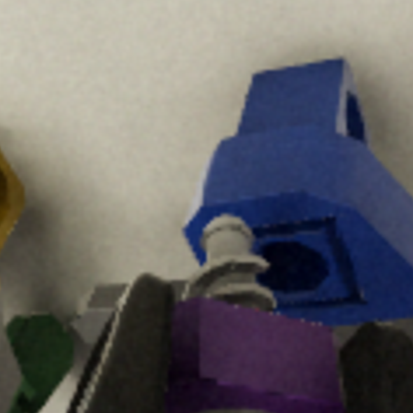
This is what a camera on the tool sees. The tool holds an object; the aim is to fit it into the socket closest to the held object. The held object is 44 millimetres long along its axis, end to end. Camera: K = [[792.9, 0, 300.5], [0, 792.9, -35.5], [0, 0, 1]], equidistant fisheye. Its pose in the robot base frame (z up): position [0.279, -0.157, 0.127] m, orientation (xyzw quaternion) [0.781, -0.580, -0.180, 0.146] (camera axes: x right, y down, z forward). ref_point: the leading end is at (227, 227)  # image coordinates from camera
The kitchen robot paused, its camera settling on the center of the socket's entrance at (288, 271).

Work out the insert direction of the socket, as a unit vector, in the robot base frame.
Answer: [0.00, 0.00, -1.00]

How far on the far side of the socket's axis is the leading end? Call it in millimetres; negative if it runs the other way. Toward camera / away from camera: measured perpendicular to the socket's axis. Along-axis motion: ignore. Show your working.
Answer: Leading end at (227, 227), socket at (288, 271)
Gap along the axis ≈ 7.4 mm
Pushed straight in, it lands at (236, 191)
Its miss has a component of 67.0 px nearer to the camera
Scale that way ≈ 4.58 px/mm
Offset = 67.0 / 4.58 = 14.6 mm
Answer: -14.6

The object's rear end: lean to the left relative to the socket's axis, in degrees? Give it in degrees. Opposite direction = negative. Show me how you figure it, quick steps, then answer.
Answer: Leading end at (227, 227)
20 mm back along its center line: (229, 342)
If it were straight, that would be at (196, 343)
The difference has a component of 32.8 px to the right
At about 8.57 px/mm, that's 32.8 / 8.57 = 3.8 mm
Its rear end leans asin(3.8 / 20) = 11° that way, so its leading end points to the left
Answer: -11

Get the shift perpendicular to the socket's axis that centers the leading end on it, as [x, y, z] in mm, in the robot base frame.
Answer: [-13.6, -11.3, 0.0]

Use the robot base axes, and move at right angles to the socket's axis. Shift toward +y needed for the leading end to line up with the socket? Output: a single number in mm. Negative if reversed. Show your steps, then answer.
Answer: Move to the right ≈ 10.0 mm, along [0.09, -1.00, 0.00]
Move further from the camera ≈ 14.6 mm, along [-1.00, -0.09, 0.00]
y: 10.0 × -1.0 + 14.6 × -0.09 = -11.3 mm
Answer: -11.3

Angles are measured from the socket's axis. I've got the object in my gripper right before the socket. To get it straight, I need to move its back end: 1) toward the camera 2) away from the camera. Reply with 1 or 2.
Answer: 2

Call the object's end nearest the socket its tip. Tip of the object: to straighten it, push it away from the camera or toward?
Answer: Toward
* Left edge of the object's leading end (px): (204, 225)
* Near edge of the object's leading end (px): (229, 211)
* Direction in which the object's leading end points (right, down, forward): [-0.09, -0.42, 0.90]
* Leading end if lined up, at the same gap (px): (282, 307)
